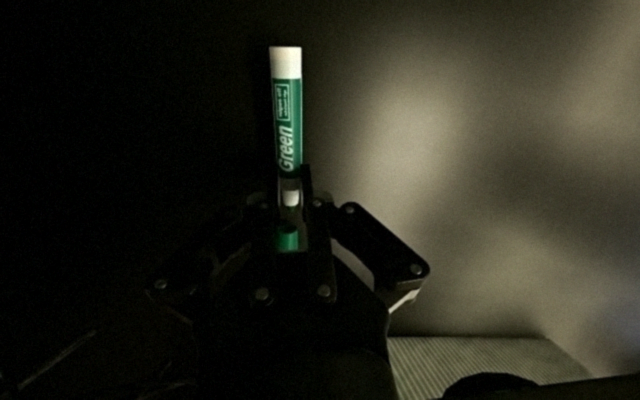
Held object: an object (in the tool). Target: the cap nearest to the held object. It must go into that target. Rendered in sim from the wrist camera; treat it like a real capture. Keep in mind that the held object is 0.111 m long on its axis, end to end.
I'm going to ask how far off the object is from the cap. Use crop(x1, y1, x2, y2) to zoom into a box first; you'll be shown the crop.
crop(220, 150, 320, 250)
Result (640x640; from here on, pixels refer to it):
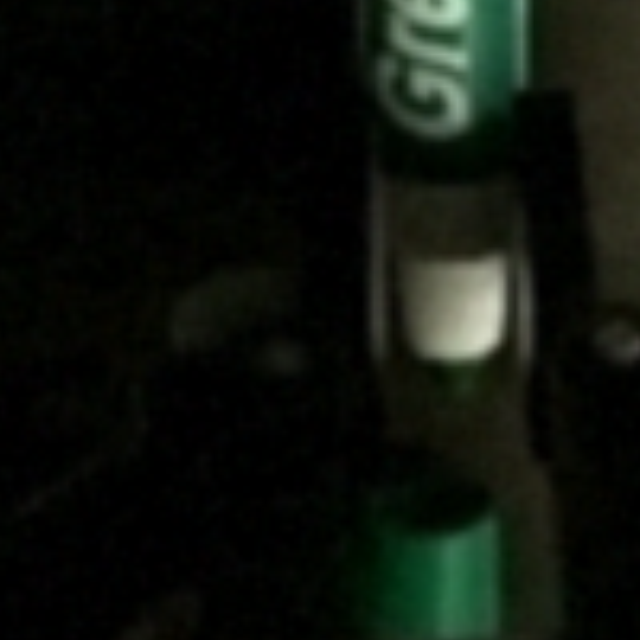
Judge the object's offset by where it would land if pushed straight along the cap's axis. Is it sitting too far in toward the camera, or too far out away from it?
Too far in toward the camera
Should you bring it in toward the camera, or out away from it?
Out away from it
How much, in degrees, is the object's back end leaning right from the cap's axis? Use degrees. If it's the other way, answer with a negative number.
-1
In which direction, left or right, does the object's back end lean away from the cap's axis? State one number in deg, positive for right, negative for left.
-1
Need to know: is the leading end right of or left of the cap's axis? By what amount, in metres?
Right, 0.0035 m
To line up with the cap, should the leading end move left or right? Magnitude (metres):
Left, 0.0035 m
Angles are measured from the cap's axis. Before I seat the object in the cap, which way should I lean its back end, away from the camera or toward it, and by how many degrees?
Away from the camera, by 5 degrees.
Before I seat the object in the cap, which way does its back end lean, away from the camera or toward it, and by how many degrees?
Toward the camera, by 5 degrees.
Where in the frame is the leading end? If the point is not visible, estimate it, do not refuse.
(456, 389)
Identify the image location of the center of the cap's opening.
(429, 505)
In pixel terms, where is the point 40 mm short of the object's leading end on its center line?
(444, 74)
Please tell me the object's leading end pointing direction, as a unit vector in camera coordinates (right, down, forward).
[-0.02, 0.88, 0.47]
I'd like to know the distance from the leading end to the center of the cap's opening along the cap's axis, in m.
0.0174 m
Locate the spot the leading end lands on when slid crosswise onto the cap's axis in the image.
(426, 379)
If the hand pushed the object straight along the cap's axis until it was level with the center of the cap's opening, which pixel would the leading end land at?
(457, 516)
